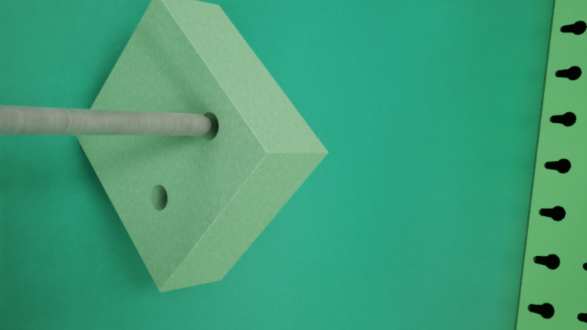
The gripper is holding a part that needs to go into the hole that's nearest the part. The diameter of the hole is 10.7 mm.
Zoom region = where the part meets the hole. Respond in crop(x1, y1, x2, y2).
crop(140, 80, 260, 200)
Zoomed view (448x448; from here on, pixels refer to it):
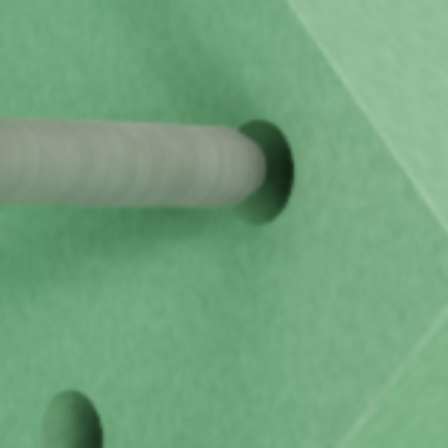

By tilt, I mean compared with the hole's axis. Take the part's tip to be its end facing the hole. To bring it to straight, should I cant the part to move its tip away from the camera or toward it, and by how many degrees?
Tip toward the camera, 9°

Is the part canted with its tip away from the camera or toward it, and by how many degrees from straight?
Tip away from the camera, 9°

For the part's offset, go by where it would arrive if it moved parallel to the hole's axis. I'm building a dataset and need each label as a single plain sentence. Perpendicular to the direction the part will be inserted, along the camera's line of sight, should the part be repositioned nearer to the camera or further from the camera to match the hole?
It should be repositioned further from the camera.

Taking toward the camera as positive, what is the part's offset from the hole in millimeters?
0.6 mm
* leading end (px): [245, 167]
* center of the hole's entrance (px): [257, 172]
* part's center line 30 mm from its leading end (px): [36, 162]
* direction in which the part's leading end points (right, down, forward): [0.52, -0.03, 0.85]
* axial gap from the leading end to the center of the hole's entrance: 2.3 mm
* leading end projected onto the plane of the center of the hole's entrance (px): [262, 167]
